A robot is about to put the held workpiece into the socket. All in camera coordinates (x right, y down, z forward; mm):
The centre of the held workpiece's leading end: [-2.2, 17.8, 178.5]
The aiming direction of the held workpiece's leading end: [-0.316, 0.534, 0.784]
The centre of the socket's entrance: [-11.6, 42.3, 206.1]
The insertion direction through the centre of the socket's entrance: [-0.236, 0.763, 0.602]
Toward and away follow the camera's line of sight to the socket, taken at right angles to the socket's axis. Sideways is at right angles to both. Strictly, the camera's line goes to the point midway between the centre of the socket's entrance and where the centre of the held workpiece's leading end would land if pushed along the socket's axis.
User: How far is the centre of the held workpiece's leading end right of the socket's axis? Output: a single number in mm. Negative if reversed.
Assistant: +1.9
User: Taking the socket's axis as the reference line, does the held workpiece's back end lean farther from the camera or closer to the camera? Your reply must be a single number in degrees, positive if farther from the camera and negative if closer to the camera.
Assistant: -15
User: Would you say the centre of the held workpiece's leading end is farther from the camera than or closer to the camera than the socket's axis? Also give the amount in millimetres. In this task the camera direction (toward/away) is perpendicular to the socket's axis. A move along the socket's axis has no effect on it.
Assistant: 6.3 mm closer
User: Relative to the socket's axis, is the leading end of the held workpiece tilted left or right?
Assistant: left
